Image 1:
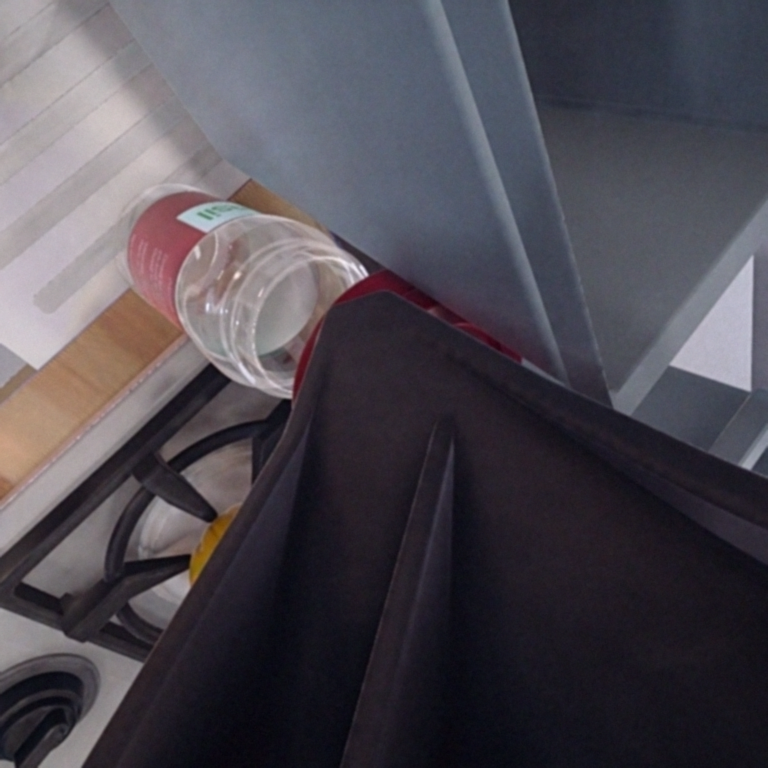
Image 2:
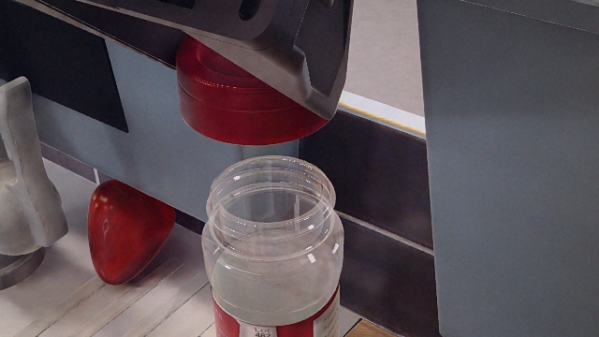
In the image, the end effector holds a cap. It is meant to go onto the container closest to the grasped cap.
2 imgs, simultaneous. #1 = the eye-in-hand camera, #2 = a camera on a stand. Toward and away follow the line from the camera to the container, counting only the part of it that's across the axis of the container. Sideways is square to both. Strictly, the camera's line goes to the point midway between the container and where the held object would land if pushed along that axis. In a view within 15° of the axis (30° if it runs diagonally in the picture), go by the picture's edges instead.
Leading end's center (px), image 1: (387, 374)
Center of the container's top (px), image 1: (316, 329)
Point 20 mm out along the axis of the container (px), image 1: (365, 357)
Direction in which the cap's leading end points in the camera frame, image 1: [-0.62, -0.38, 0.69]
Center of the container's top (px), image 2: (269, 188)
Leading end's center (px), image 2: (258, 102)
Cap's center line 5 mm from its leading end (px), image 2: (258, 87)
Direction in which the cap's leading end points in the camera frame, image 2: [0.01, 0.82, 0.57]
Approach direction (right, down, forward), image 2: [0.02, 0.82, 0.57]
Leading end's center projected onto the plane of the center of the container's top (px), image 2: (263, 188)
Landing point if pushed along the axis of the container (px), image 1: (310, 328)

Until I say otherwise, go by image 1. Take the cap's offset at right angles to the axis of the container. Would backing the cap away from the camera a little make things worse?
No

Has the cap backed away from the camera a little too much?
No

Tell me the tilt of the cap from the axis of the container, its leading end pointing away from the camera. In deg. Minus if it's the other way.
-1

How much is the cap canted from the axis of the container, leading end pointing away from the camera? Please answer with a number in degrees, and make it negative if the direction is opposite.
-1
